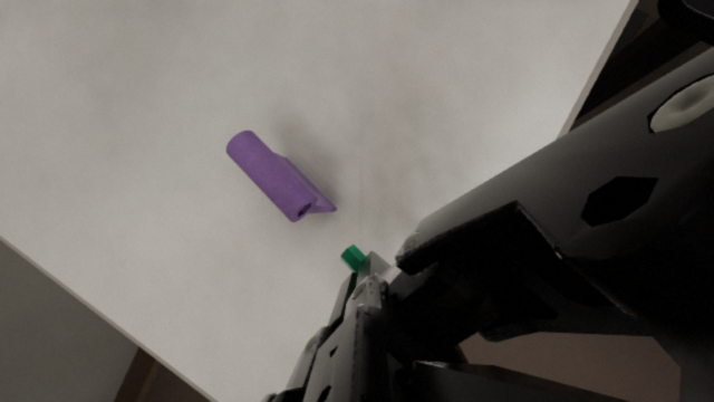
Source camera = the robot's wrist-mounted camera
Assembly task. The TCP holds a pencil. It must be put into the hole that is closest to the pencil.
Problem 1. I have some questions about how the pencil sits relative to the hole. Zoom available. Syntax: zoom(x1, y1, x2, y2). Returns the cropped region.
zoom(250, 170, 370, 290)
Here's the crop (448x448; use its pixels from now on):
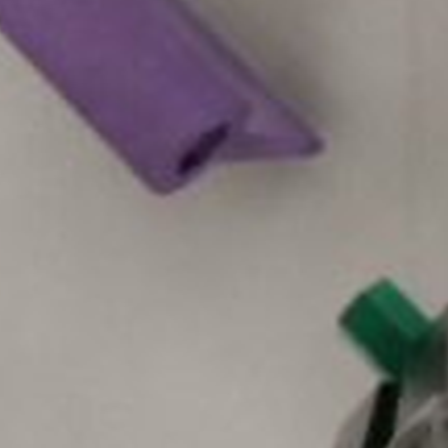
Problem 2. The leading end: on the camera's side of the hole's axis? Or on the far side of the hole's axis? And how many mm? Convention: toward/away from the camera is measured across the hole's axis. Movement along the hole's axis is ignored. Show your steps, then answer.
Leading end at (359, 303), hole at (204, 148)
Gap along the axis ≈ 27.2 mm
Pushed straight in, it lands at (193, 131)
Its miss has a component of 20.3 px towards the camera
Scale that way ≈ 2.53 px/mm
Offset = 20.3 / 2.53 = 8.0 mm
Answer: Camera's side, 8.0 mm
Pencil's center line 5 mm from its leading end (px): (391, 335)
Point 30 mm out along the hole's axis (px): (378, 328)
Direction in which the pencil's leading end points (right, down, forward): [-0.69, -0.65, 0.31]
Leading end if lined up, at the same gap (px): (361, 311)
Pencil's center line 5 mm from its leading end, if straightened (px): (391, 336)
